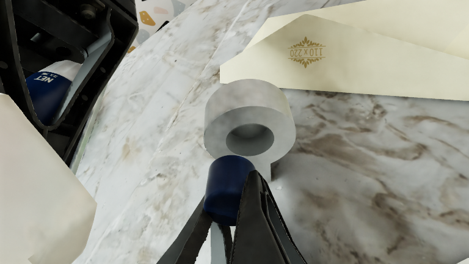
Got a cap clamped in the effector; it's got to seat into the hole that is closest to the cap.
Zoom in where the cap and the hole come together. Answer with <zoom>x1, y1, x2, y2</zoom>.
<zoom>120, 90, 290, 260</zoom>
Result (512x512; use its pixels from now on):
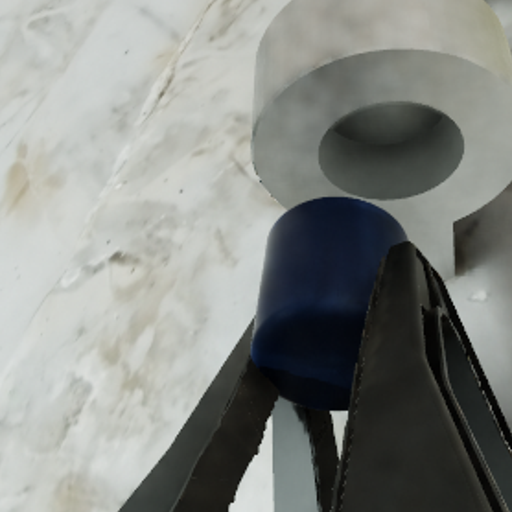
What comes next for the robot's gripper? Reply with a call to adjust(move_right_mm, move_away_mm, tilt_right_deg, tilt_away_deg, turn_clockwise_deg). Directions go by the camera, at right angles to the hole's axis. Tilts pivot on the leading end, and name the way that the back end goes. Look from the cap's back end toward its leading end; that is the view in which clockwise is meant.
adjust(11.2, -7.7, 3, 11, 0)
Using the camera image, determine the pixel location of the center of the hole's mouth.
(391, 153)
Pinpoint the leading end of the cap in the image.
(338, 250)
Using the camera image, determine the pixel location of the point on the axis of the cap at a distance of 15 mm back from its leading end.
(334, 314)
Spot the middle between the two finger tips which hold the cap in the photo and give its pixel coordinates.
(345, 294)
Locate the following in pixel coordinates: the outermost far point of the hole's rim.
(392, 199)
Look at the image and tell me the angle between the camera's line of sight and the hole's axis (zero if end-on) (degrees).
48.1°
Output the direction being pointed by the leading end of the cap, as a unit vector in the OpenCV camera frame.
[0.03, -0.57, 0.82]
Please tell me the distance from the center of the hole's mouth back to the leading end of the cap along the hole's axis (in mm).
16 mm
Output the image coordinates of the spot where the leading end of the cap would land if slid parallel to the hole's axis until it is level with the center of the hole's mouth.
(335, 184)
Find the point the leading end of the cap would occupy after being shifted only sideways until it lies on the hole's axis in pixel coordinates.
(398, 220)
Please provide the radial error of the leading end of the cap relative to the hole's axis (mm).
14 mm
